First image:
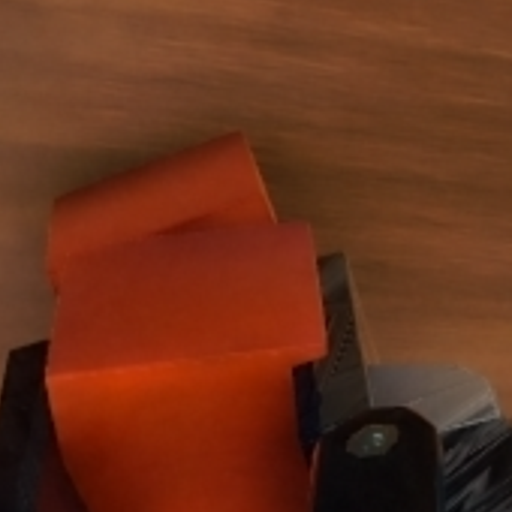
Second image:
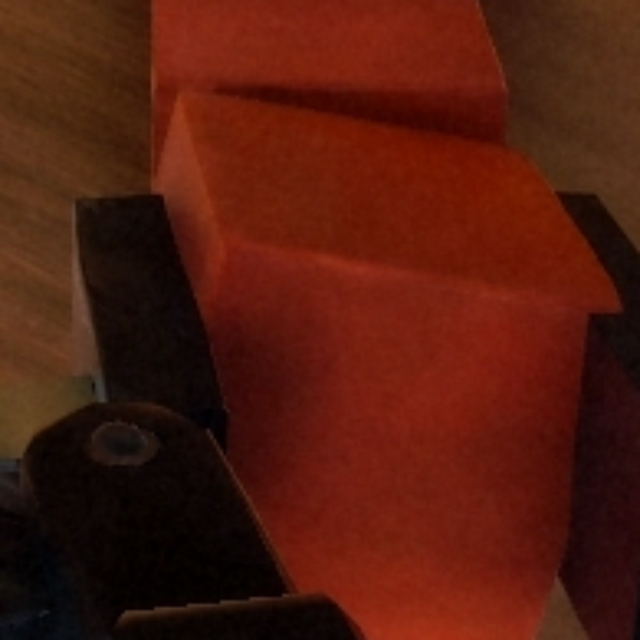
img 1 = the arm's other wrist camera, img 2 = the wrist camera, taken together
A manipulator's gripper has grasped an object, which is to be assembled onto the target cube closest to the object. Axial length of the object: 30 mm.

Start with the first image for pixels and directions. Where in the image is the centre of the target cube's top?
(195, 335)

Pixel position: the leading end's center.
(204, 334)

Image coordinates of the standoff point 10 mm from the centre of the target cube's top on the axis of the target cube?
(201, 369)

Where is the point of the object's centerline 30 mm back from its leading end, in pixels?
(204, 476)

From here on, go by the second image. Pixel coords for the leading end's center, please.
(310, 275)

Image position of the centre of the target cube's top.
(323, 247)

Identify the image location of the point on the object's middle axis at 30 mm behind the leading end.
(383, 459)

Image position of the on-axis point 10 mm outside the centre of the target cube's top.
(332, 308)

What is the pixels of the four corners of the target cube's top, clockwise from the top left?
(151, 82), (511, 86), (487, 405), (149, 397)

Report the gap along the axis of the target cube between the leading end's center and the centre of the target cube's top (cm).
0.3 cm

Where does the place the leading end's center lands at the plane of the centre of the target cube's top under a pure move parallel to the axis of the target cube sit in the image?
(307, 258)

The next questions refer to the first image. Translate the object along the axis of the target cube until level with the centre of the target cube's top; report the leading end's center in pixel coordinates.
(202, 325)

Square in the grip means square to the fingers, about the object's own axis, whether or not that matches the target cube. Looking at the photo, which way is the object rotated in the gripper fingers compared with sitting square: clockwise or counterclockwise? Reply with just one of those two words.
clockwise

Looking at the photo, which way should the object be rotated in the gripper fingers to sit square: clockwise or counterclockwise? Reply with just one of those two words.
counterclockwise

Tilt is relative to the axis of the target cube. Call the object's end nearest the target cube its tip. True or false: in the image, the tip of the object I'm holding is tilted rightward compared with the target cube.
True

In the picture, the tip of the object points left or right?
right

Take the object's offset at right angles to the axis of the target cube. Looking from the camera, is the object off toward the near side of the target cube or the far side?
Near side

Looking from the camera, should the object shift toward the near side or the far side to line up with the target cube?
Far side

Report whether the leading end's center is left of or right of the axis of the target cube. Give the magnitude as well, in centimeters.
right, 0.1 cm

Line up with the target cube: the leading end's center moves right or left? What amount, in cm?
left, 0.1 cm

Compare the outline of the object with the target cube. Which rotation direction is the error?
Clockwise

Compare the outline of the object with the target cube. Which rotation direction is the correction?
Counterclockwise

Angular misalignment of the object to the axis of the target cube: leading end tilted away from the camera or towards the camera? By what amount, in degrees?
towards, 5°

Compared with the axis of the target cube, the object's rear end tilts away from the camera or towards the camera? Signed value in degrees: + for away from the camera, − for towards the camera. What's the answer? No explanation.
+5

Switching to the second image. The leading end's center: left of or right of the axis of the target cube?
left
